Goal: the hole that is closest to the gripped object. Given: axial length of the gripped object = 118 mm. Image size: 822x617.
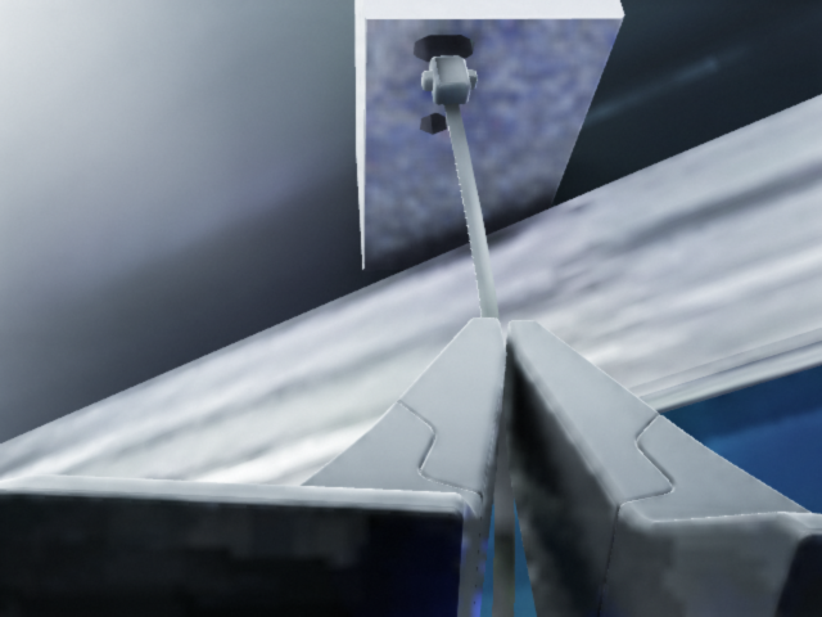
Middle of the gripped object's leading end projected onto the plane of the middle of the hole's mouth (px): (443, 43)
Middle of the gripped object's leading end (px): (446, 64)
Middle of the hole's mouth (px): (443, 49)
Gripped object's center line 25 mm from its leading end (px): (458, 154)
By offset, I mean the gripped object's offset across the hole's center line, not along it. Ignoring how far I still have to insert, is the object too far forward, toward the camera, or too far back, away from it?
It's too far forward.
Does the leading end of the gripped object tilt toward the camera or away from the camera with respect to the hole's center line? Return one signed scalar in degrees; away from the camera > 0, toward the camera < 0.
+4
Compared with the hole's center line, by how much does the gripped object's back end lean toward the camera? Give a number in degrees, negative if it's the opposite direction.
+4
